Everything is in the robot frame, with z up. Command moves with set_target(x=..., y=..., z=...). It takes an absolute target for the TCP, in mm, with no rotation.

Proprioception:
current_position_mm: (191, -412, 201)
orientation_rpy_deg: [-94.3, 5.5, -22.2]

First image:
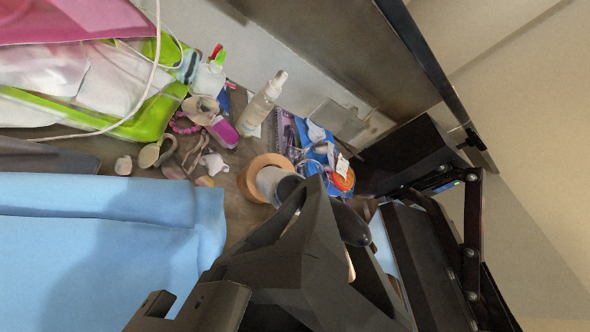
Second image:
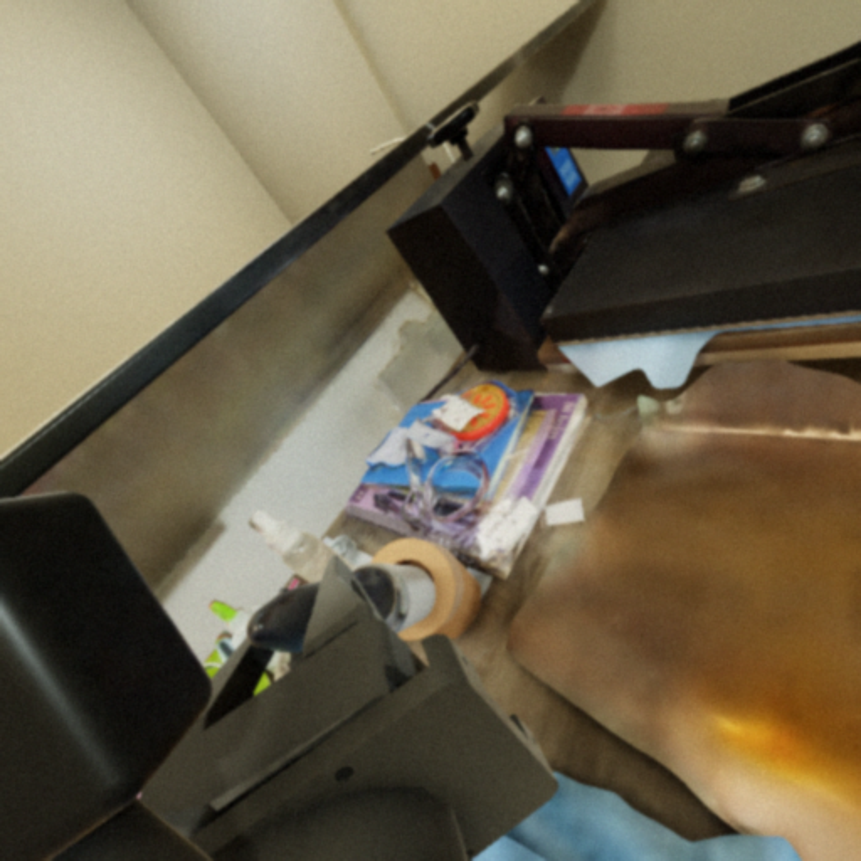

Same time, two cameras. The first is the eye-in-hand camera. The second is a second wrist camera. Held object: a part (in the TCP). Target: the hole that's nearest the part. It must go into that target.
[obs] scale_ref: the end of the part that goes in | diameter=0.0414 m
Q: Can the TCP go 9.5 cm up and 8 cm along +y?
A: set_target(x=191, y=-332, z=296)
